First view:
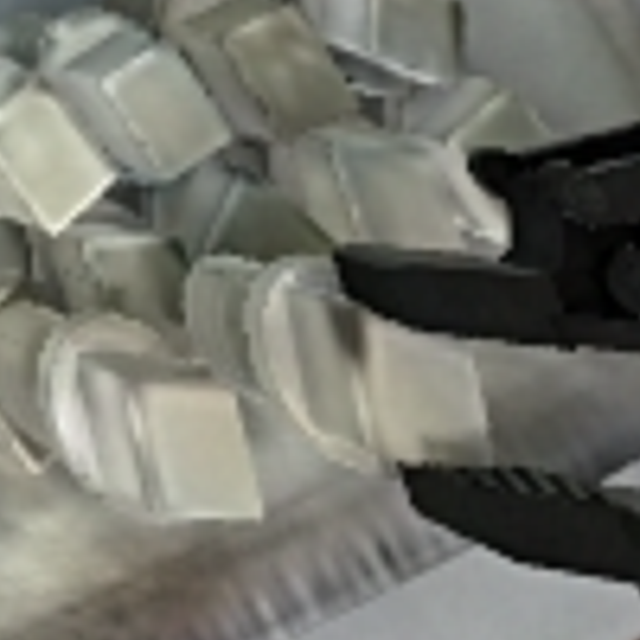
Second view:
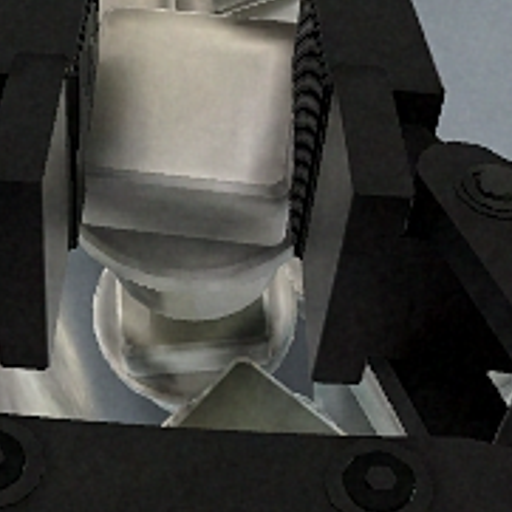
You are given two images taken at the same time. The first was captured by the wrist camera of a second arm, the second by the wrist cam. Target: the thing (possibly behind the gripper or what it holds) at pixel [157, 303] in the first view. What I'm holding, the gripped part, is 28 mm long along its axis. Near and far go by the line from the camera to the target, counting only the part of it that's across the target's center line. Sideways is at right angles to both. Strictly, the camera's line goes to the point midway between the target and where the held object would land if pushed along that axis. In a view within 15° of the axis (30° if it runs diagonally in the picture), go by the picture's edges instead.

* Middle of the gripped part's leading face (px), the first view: [238, 324]
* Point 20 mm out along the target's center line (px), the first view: [274, 350]
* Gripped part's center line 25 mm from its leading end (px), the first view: [397, 383]
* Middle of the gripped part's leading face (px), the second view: [195, 243]
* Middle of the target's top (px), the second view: [191, 275]
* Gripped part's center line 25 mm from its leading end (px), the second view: [192, 112]
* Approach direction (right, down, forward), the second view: [0.10, 0.57, 0.82]
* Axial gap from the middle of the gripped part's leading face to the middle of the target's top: 12 mm
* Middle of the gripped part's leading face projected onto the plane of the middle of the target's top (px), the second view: [200, 291]
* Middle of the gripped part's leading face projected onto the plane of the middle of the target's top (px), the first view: [167, 295]
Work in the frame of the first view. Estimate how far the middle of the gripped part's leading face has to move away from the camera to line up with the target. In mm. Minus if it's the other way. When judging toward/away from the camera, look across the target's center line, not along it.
-2
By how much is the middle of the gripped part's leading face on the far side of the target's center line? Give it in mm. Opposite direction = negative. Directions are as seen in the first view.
2
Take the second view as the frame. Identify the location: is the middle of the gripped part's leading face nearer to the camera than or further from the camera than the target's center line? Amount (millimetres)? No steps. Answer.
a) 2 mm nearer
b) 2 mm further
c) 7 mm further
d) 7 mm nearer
a
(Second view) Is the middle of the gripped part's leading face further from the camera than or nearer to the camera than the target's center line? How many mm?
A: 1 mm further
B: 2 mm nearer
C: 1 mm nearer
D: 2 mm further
B
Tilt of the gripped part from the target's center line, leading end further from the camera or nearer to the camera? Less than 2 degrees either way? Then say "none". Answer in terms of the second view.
none
